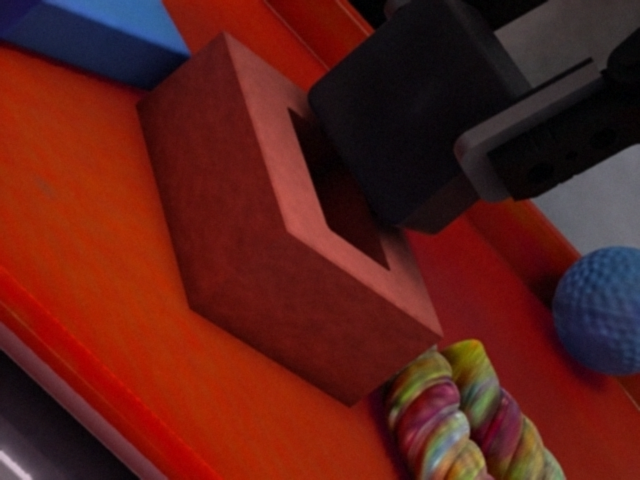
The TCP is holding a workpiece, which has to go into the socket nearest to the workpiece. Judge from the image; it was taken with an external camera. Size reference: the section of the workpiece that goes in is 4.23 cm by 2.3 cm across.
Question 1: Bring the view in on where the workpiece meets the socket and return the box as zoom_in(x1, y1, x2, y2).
zoom_in(180, 0, 550, 370)
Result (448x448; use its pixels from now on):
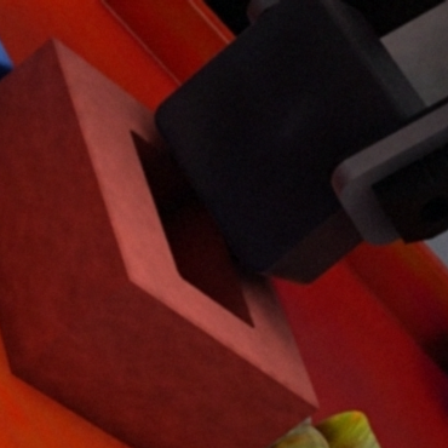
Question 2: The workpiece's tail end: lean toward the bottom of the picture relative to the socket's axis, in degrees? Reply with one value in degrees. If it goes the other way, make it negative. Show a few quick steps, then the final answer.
Leading end at (223, 204)
30 mm back along its center line: (335, 109)
If it were straight, that would be at (338, 113)
The difference has a component of 4.5 px toward the top of the picture
At about 5.11 px/mm, that's 4.5 / 5.11 = 0.9 mm
Its tail end leans asin(0.9 / 30) = 2° that way, so its leading end points toward the bottom of the picture
Final answer: -2
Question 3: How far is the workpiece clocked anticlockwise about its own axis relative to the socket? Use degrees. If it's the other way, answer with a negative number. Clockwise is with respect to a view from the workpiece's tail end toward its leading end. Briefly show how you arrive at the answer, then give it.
Across its leading end, its midline runs from (174, 127) to (274, 283)
Matched to the socket, that would run from (197, 140) to (251, 271)
So it's rolled about 24° anticlockwise
Final answer: 24
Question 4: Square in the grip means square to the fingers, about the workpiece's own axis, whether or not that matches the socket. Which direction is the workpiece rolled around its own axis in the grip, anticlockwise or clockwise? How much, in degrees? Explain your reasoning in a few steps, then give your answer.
Across its leading end, its midline runs from (174, 127) to (274, 283)
Square in the fingers, that would run from (193, 137) to (255, 274)
So it's rolled about 20° anticlockwise
Final answer: Anticlockwise, 20°
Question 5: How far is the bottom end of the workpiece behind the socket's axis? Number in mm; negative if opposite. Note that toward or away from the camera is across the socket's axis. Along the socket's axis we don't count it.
15.8
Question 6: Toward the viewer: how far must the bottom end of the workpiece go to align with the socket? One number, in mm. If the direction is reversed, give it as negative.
15.8
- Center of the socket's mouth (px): (191, 227)
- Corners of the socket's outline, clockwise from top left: (128, 127), (203, 183), (257, 331), (179, 276)
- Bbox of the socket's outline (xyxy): [128, 127, 257, 331]
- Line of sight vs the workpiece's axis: 73°
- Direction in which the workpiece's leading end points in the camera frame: [-0.73, 0.61, 0.33]
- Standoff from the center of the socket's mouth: 3.1 mm
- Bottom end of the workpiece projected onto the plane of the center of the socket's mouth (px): (211, 213)
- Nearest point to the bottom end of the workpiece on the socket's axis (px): (203, 218)
